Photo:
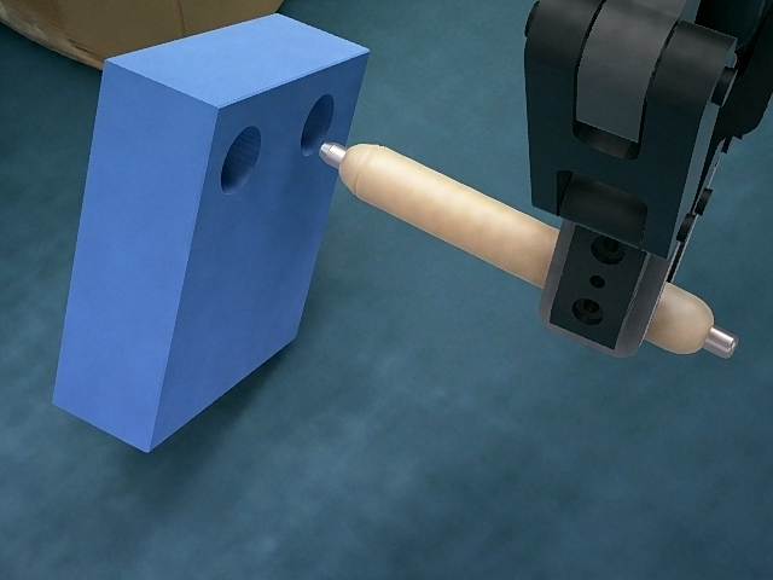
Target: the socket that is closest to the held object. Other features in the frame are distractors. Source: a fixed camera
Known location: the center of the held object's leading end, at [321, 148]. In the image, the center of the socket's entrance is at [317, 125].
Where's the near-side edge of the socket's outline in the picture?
[306, 119]

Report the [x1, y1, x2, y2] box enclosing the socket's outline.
[300, 93, 333, 155]

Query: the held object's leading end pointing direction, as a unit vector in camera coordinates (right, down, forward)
[-0.87, -0.44, 0.21]

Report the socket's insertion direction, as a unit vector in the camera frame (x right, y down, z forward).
[-0.88, -0.40, 0.26]

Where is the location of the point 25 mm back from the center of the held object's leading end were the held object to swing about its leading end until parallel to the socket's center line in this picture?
[421, 190]

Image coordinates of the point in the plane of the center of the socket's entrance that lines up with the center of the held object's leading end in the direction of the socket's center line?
[296, 137]

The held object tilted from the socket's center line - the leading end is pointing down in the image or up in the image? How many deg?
3° up

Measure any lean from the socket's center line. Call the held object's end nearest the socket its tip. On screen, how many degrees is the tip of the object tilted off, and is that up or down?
3°, up

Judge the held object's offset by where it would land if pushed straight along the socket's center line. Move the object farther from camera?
Yes

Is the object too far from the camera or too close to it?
Too close to the camera, by 8.9 mm.

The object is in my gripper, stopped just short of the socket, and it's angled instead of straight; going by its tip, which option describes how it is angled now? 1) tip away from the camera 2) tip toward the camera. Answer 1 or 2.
2

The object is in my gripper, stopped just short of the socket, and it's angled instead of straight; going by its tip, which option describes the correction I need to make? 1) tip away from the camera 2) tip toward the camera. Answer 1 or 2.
1
